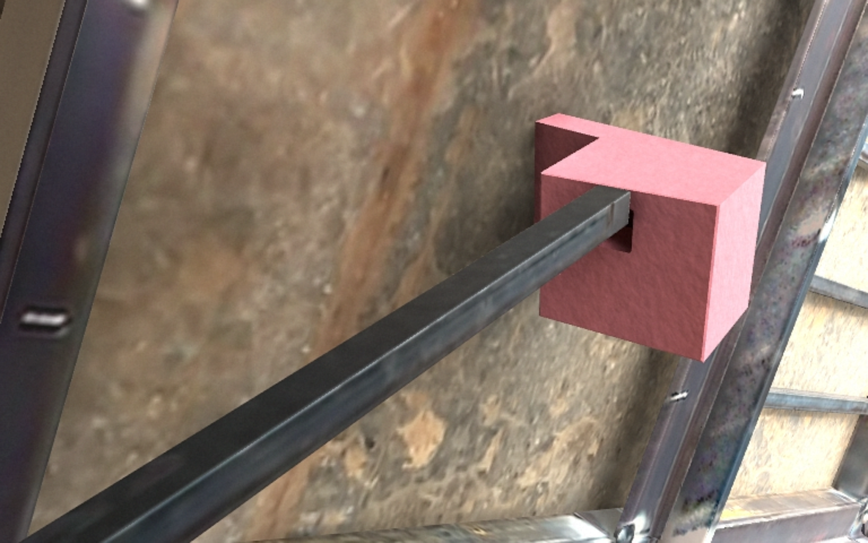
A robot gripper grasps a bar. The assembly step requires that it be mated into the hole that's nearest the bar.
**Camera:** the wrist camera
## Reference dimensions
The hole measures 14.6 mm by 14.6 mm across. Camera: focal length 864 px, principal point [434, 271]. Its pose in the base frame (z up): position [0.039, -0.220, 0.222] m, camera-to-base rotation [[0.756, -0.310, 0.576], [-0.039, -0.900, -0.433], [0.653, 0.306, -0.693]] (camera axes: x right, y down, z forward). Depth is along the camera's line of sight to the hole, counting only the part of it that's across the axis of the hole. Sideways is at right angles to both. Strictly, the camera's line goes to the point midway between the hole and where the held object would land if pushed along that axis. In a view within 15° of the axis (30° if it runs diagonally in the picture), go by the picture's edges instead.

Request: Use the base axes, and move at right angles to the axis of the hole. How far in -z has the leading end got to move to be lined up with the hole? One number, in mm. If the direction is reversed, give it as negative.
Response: +1.2

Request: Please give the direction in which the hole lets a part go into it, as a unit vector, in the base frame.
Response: [0.97, 0.00, -0.23]

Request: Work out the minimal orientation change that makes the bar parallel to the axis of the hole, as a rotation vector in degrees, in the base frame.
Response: [0, 1, 1]

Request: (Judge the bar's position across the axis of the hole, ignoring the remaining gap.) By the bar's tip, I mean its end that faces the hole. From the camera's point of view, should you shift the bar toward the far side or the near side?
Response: The far side

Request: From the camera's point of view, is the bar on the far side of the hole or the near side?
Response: The near side

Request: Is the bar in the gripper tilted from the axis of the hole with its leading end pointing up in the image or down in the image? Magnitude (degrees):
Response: 1.2° down

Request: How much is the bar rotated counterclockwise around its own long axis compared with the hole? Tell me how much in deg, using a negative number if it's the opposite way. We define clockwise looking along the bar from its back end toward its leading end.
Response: -0.6

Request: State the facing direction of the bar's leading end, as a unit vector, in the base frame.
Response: [0.98, -0.02, -0.22]

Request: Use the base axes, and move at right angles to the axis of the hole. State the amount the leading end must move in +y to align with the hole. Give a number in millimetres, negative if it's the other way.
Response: -8.6

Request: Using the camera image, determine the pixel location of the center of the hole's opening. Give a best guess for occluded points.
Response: [610, 227]

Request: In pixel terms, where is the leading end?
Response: [613, 204]

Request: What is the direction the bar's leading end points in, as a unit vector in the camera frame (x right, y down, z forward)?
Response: [0.59, -0.35, 0.72]

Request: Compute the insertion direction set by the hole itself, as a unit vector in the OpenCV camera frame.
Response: [0.58, -0.37, 0.72]

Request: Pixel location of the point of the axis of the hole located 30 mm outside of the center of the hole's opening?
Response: [565, 262]

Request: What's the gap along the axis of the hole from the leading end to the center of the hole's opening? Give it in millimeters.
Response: 1.7 mm

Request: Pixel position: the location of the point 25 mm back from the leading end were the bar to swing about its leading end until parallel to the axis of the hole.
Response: [575, 231]

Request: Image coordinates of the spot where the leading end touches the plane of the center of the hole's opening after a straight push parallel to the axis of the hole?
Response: [615, 202]
